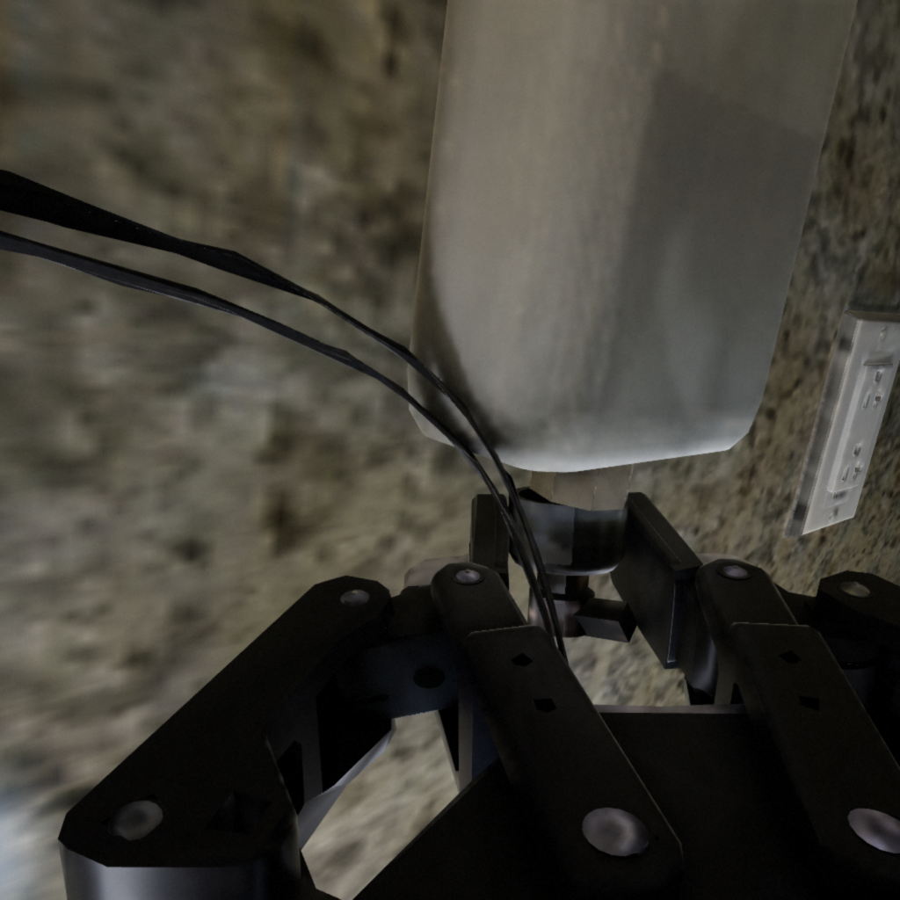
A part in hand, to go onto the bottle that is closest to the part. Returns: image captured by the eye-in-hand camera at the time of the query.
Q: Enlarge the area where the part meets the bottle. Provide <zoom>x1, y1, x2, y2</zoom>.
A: <zoom>440, 390, 690, 640</zoom>
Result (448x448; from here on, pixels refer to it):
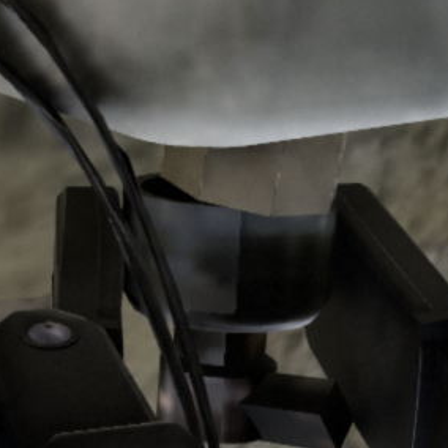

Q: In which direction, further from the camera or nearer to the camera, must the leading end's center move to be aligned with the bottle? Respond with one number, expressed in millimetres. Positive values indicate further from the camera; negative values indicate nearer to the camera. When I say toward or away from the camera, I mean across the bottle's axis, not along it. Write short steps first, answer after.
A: Leading end at (229, 183), bottle at (248, 184)
Gap along the axis ≈ 3.9 mm
Pushed straight on, it lands at (234, 153)
Its miss has a component of 28.5 px further from the camera
Scale that way ≈ 2.48 px/mm
Offset = 28.5 / 2.48 = 11.5 mm
So: -11.5

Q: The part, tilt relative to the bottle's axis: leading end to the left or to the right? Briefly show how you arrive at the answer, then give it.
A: Leading end at (229, 183)
20 mm back along its center line: (218, 343)
If it were straight, that would be at (201, 334)
The difference has a component of 18.6 px to the right
At about 8.23 px/mm, that's 18.6 / 8.23 = 2.3 mm
Its tail end leans asin(2.3 / 20) = 7° that way, so its leading end points to the left
So: Left

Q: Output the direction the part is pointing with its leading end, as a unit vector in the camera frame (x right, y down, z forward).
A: [0.04, -0.99, -0.16]

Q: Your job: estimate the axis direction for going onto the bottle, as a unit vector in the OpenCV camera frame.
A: [0.13, -0.95, -0.27]
